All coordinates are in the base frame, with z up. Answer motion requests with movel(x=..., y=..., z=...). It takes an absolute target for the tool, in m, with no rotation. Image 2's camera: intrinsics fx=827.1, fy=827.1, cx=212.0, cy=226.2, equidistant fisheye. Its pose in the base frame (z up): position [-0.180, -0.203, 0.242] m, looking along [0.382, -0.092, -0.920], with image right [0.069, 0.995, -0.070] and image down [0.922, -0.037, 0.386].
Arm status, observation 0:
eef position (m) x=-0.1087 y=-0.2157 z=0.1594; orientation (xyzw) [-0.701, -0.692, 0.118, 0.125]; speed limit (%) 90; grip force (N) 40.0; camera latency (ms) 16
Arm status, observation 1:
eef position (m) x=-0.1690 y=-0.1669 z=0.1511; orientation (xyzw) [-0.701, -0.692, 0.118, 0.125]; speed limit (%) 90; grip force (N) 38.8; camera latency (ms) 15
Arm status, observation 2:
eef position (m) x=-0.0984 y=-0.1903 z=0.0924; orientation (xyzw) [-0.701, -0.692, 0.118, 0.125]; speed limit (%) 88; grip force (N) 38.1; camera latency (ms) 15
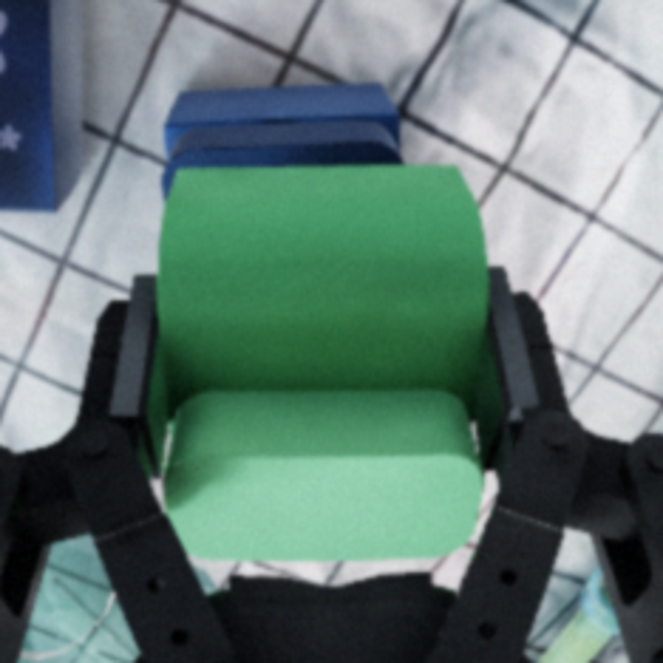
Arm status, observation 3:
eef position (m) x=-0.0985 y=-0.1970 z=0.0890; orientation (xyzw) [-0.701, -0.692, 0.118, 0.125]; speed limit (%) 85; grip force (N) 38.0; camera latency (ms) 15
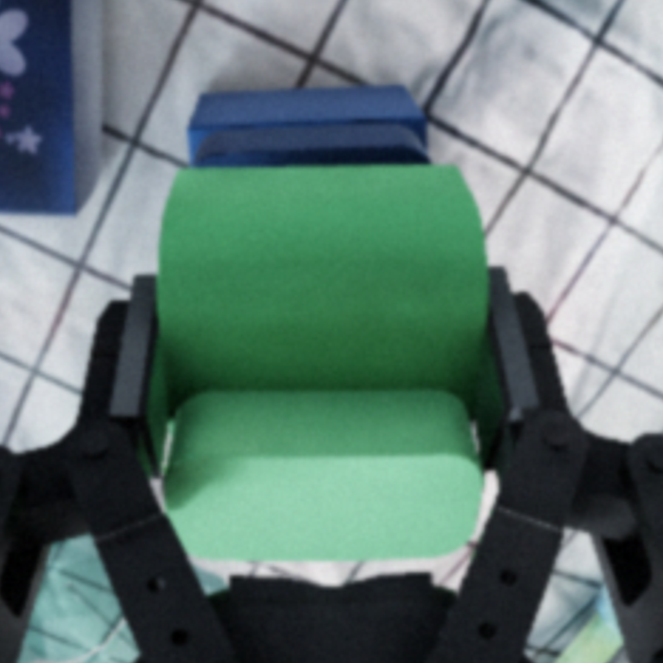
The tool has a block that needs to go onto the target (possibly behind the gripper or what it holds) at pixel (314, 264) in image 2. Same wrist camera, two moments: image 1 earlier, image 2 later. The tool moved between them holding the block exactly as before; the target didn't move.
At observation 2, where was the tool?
x=-0.0984 y=-0.1903 z=0.0924
